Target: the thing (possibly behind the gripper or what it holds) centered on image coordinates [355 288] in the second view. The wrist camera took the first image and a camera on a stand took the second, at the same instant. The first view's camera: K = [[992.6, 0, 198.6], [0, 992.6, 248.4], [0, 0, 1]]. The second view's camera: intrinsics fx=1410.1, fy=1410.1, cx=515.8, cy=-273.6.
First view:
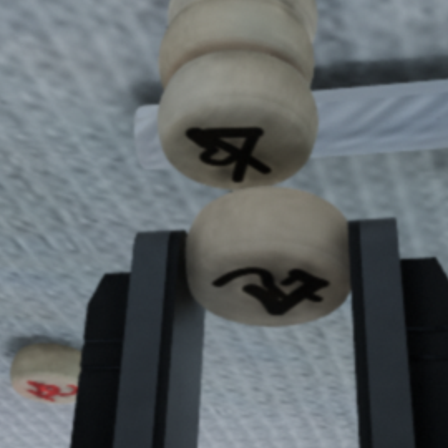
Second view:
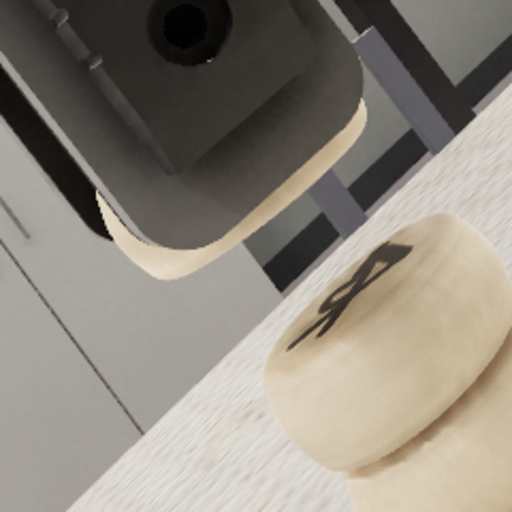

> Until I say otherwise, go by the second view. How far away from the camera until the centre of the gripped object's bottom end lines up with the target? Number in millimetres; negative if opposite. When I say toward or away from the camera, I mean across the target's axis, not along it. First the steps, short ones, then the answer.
The second view: leading end at (269, 199), target at (355, 288)
The first view: leading end at (270, 227), target at (235, 151)
Let g be the gap along the axis, d the offset away from the second view's camera, and s the offset to the right in the second view
s ≈ -1.4 mm
In the second view it looks 11.1 mm out along the axis: 0.98 g + 0.21 d = 11.1
In the first view it looks 5.8 mm across the axis (right is positive): -1.0 d + 0.02 s = 5.8
Solving: g = 12.6 mm, d = -5.8 mm
Final answer: +5.8
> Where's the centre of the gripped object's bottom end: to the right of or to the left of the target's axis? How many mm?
Left, 1.4 mm
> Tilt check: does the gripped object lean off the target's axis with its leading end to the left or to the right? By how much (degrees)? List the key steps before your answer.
Leading end at (269, 199)
10 mm back along its center line: (206, 111)
If it were straight, that would be at (204, 112)
The difference has a component of 2.2 px to the right
At about 11.41 px/mm, that's 2.2 / 11.41 = 0.2 mm
Its tail end leans asin(0.2 / 10) = 1° that way, so its leading end points to the left
Final answer: Left, 1 deg
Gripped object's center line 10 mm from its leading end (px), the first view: (269, 285)
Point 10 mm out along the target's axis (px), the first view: (233, 205)
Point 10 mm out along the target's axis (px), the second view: (293, 205)
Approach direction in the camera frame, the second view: [0.60, 0.80, -0.02]
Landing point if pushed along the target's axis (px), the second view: (351, 309)
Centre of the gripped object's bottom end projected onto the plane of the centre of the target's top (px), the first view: (272, 159)
